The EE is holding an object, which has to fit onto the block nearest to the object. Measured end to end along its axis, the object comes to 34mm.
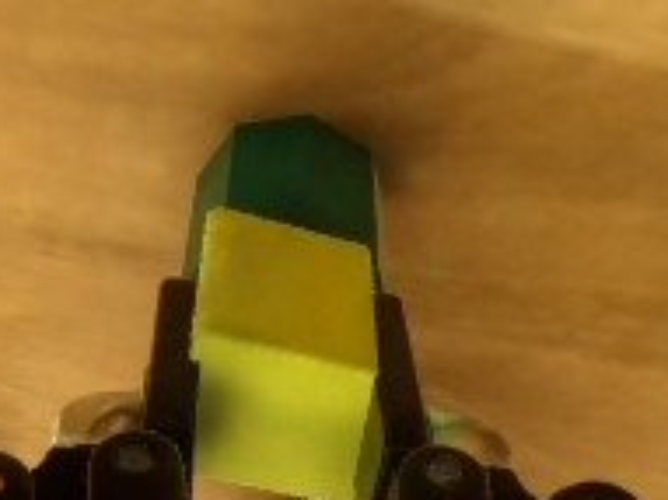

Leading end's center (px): (282, 291)
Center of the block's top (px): (285, 309)
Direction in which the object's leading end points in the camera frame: [-0.01, -0.59, 0.81]
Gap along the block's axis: 8.8 mm
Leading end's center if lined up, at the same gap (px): (284, 341)
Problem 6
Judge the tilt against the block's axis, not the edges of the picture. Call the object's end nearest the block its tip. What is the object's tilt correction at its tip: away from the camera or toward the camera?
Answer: The tip needs 3.8° toward the camera.
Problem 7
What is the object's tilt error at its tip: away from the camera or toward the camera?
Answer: The tip is off by 3.8° away from the camera.
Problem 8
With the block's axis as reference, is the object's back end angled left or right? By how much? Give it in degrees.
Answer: 1.0 degrees right
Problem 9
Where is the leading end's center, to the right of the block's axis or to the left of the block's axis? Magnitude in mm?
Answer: 0.7 mm left
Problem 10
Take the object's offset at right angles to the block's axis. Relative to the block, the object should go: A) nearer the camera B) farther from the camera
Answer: B
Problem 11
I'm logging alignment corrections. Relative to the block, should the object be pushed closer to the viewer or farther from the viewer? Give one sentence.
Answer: It should be pushed farther from the viewer.
